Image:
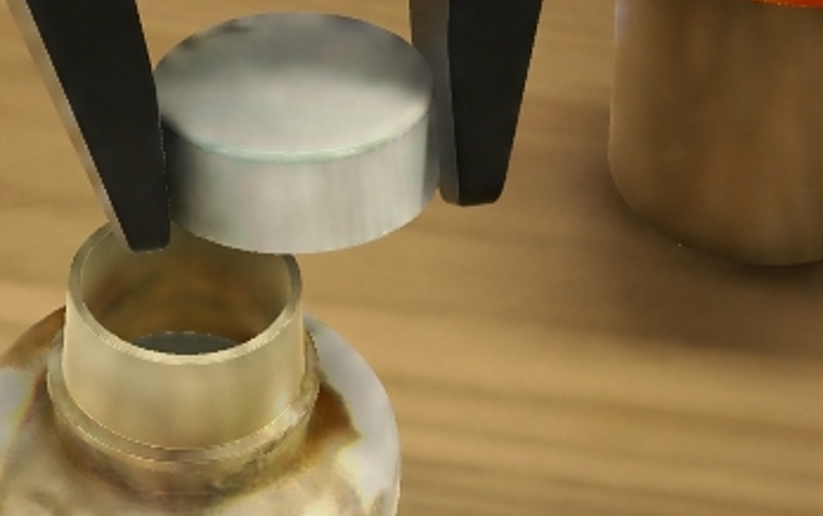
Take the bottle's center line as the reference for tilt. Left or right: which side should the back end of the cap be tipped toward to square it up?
Right

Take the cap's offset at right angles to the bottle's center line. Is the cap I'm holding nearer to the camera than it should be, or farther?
It's farther than it should be.

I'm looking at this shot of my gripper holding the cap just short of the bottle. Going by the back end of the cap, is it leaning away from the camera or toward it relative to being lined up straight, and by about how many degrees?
Away from the camera, 9°

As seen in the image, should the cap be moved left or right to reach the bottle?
Left
